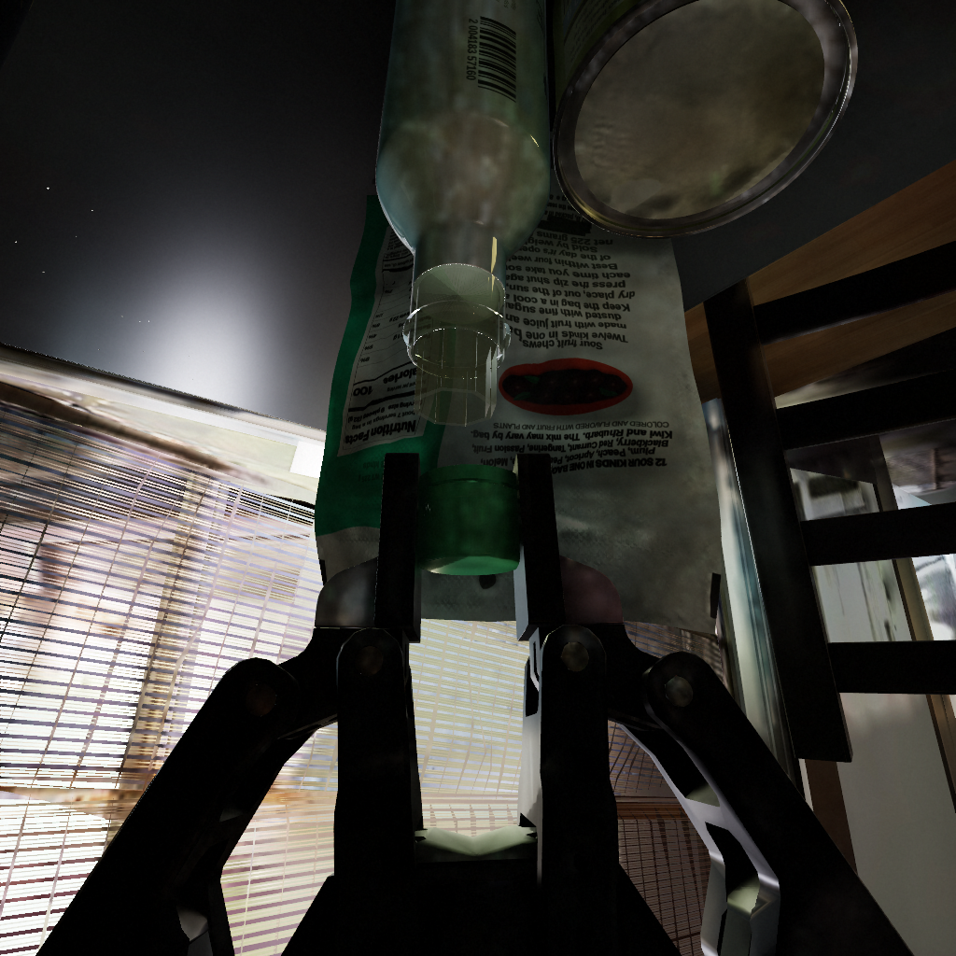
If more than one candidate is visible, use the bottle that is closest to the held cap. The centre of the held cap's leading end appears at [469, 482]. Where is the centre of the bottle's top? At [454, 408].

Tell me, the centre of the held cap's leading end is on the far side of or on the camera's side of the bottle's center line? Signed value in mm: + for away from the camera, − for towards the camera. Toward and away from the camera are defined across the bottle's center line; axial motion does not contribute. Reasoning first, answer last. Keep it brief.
Leading end at [469, 482], bottle at [454, 408]
Gap along the axis ≈ 16.8 mm
Pushed straight on, it lands at [471, 418]
Its miss has a component of 9.3 px away from the camera
Scale that way ≈ 1.87 px/mm
Offset = 9.3 / 1.87 = 5.0 mm
Answer: 5.0
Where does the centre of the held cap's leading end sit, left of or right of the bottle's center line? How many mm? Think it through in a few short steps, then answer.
Leading end at [469, 482], bottle at [454, 408]
Gap along the axis ≈ 16.8 mm
Pushed straight on, it lands at [471, 418]
Its miss has a component of 18.0 px right
Scale that way ≈ 4.16 px/mm
Offset = 18.0 / 4.16 = 4.3 mm
Answer: 4.3 mm right
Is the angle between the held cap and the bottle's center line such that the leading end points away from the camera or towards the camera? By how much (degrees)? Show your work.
If it were straight, the held cap would be seen about 71° from end-on
It's seen about 70° from end-on
Its back end leans 71 - 70 = 1° towards the camera, so its leading end points away from the camera
Answer: 1 degree away
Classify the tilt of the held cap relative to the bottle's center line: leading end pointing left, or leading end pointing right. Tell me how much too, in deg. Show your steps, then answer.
Leading end at [469, 482]
10 mm back along its center line: [469, 524]
If it were straight, that would be at [468, 524]
The difference has a component of 1.2 px right
At about 4.38 px/mm, that's 1.2 / 4.38 = 0.3 mm
Its back end leans asin(0.3 / 10) = 2° that way, so its leading end points left
Answer: 2 degrees left
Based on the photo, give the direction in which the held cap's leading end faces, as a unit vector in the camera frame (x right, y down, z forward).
[0.00, -0.94, 0.35]
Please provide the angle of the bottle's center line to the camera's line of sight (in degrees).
63
